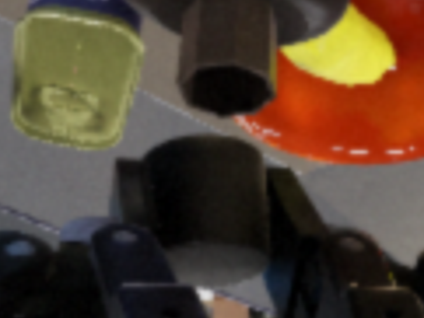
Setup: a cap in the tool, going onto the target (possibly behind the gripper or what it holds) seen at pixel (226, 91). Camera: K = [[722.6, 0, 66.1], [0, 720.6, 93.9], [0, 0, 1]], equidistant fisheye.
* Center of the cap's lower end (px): (201, 166)
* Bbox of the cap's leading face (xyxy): [138, 132, 263, 194]
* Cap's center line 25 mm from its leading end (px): (204, 263)
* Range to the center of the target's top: 18.0 cm
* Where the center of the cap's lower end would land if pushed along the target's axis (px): (206, 99)
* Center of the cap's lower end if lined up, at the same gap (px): (222, 159)
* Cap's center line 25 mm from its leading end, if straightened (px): (191, 263)

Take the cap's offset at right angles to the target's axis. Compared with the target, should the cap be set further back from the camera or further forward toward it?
Further forward

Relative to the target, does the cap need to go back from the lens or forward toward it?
Forward toward the lens, 4 mm.

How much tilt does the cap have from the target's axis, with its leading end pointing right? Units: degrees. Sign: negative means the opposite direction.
-6.6

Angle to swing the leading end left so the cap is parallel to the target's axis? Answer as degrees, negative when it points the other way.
-6.6
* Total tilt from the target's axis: 6.6°
